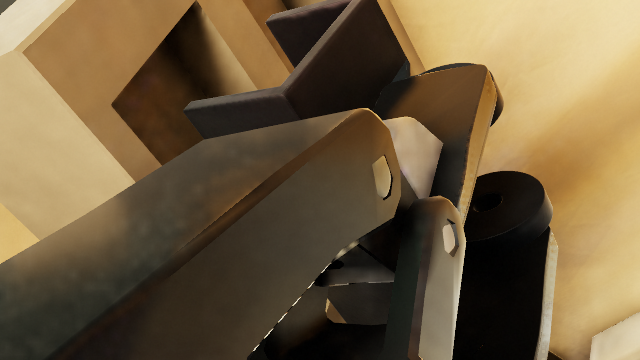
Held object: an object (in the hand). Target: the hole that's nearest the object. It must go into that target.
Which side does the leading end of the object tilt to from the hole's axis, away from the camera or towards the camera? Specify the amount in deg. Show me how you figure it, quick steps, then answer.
If it were straight, the object would be seen about 57° from end-on
It's seen about 46° from end-on
Its back end leans 57 - 46 = 11° towards the camera, so its leading end points away from the camera
So: away, 11 deg
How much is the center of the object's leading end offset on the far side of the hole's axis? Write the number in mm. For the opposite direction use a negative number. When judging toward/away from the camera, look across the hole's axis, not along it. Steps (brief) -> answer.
Leading end at (311, 180), hole at (257, 181)
Gap along the axis ≈ 5.6 mm
Pushed straight in, it lands at (293, 184)
Its miss has a component of 34.7 px away from the camera
Scale that way ≈ 2.36 px/mm
Offset = 34.7 / 2.36 = 14.7 mm
So: 14.7
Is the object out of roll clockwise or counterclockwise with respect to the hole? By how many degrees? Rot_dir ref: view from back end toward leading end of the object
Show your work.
Across its leading end, its midline runs from (229, 59) to (378, 277)
Matched to the hole, that would run from (227, 61) to (379, 275)
So it's rolled about 1° clockwise
So: clockwise, 1 deg
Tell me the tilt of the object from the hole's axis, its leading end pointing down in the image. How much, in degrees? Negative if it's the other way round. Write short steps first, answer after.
Leading end at (311, 180)
50 mm back along its center line: (488, 176)
If it were straight, that would be at (503, 138)
The difference has a component of 32.4 px down in the image
At about 4.8 px/mm, that's 32.4 / 4.8 = 6.8 mm
Its back end leans asin(6.8 / 50) = 8° that way, so its leading end points up in the image
So: -8
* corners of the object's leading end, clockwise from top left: (271, 13), (405, 229), (348, 329), (181, 111)
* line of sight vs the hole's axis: 53 deg
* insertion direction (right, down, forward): [-0.83, 0.18, 0.53]
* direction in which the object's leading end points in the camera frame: [-0.73, 0.02, 0.69]
